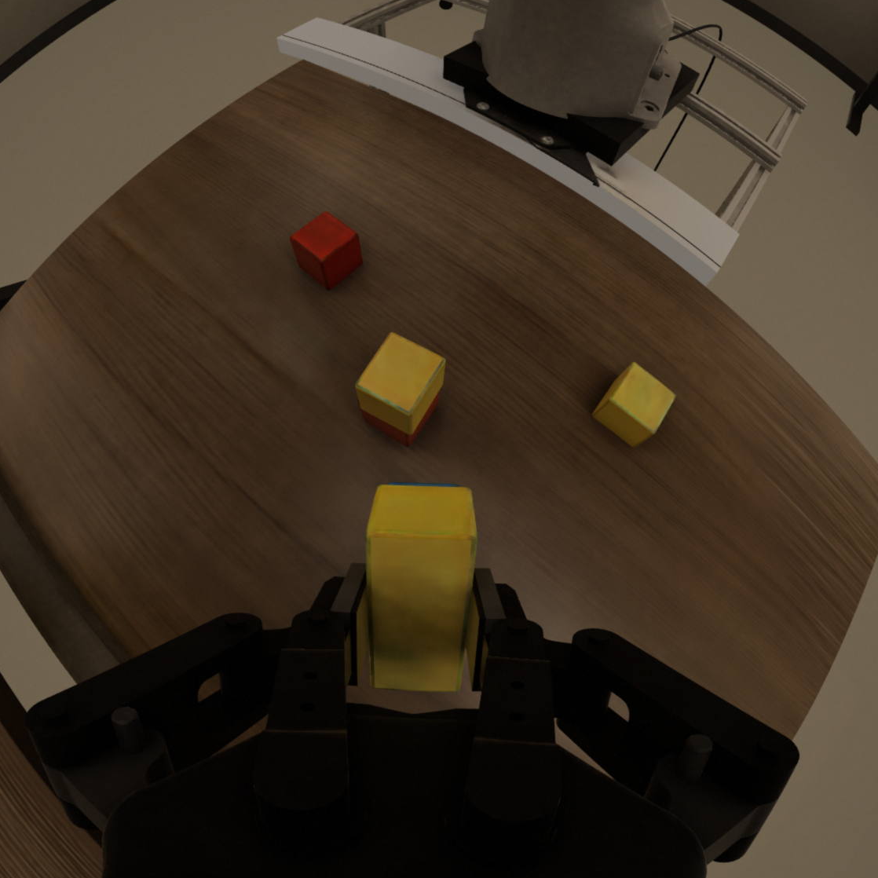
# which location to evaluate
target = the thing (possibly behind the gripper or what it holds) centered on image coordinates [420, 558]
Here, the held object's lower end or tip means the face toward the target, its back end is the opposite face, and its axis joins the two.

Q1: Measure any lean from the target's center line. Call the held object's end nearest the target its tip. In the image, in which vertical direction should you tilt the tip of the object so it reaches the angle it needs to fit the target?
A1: Down
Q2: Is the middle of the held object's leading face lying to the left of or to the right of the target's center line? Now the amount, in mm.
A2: 0.1 mm left
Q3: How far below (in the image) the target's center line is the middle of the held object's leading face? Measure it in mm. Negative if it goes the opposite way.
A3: 4.5
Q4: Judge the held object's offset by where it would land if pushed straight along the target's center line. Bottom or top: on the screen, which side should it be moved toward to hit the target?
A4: top
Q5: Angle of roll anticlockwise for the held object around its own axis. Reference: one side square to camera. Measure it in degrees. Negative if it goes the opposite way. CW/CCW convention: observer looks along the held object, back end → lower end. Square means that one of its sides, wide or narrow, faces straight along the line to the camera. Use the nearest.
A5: 0
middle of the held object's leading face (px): (421, 567)
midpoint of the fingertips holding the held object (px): (419, 602)
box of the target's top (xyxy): [379, 481, 460, 635]
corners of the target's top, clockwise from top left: (385, 481), (460, 483), (457, 635), (379, 633)
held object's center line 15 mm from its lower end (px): (419, 594)
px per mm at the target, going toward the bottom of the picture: 2.6
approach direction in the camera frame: [0.01, 0.26, 0.97]
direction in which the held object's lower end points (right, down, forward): [0.04, -0.36, 0.93]
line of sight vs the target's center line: 3 deg
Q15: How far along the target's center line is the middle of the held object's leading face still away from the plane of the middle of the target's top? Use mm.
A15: Hard to tell when looking along the axis: probably 16 to 36 mm. A look from the side would settle it.
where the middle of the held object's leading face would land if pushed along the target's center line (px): (420, 569)
